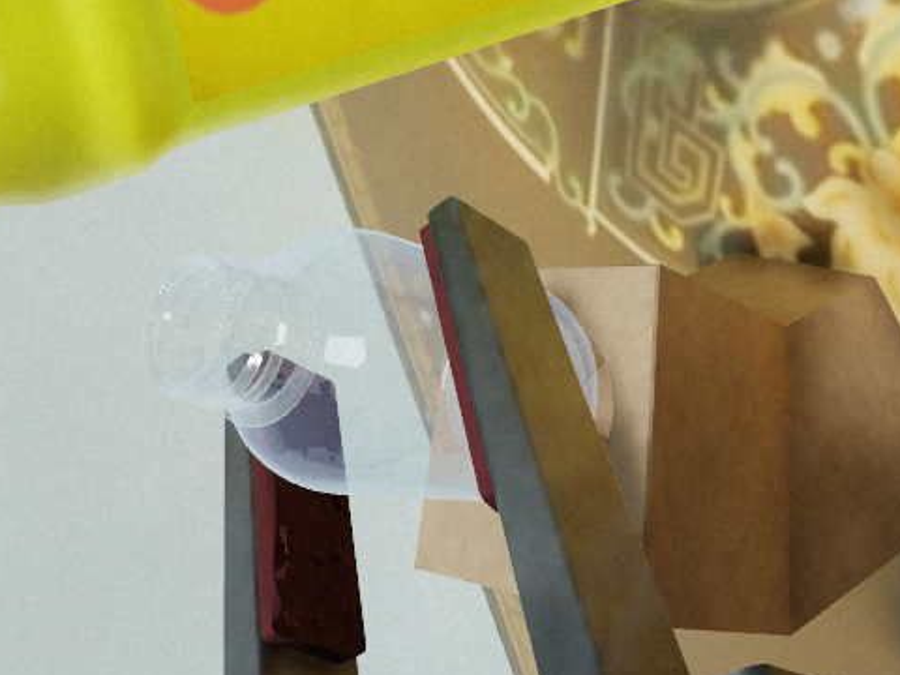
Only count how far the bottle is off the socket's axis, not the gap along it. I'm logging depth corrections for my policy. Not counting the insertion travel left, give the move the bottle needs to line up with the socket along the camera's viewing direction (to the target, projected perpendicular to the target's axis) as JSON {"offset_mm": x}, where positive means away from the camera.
{"offset_mm": 15.6}
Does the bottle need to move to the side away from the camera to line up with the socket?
Yes
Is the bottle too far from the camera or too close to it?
Too close to the camera, by 15.6 mm.
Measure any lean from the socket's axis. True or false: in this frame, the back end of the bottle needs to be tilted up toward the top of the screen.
True
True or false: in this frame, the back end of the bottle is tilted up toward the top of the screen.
False
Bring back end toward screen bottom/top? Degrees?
Toward screen top, 3°
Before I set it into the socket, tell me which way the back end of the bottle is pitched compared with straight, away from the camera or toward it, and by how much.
Toward the camera by 6°
